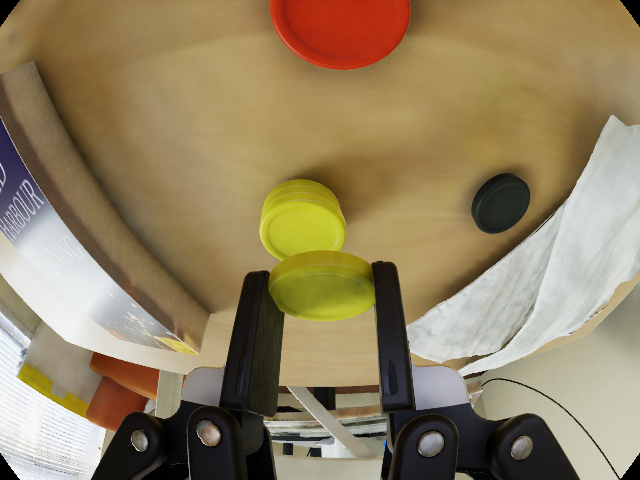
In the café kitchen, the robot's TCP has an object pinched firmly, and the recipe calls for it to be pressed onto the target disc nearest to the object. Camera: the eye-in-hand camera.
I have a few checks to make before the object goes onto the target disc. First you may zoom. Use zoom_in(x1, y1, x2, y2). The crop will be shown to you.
zoom_in(180, 100, 420, 340)
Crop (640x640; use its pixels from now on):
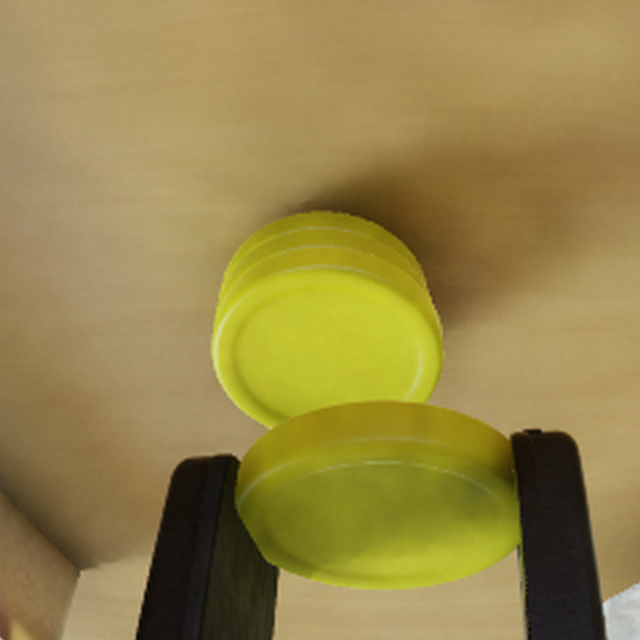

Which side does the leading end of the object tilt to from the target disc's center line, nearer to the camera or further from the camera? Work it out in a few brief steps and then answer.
If it were straight, the object would be seen about 52° from end-on
It's seen about 58° from end-on
Its back end leans 58 - 52 = 6° further from the camera, so its leading end points nearer to the camera
Answer: nearer

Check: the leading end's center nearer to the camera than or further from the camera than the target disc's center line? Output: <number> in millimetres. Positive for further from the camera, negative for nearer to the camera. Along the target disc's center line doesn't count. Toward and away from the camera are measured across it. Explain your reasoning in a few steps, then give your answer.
Leading end at x=383, y=487, target disc at x=326, y=366
Gap along the axis ≈ 22.9 mm
Pushed straight on, it lands at x=382, y=350
Its miss has a component of 17.5 px nearer to the camera
Scale that way ≈ 5.64 px/mm
Offset = 17.5 / 5.64 = 3.1 mm
Answer: -3.1

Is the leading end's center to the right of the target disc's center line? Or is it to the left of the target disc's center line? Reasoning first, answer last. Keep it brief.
Leading end at x=383, y=487, target disc at x=326, y=366
Gap along the axis ≈ 22.9 mm
Pushed straight on, it lands at x=382, y=350
Its miss has a component of 54.7 px to the right
Scale that way ≈ 7.49 px/mm
Offset = 54.7 / 7.49 = 7.3 mm
Answer: right
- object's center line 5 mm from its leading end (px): x=383, y=527
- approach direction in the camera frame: [0.00, -0.67, 0.74]
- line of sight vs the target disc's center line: 42°
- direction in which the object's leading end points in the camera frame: [0.01, -0.75, 0.66]
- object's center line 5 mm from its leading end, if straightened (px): x=383, y=524
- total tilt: 7°
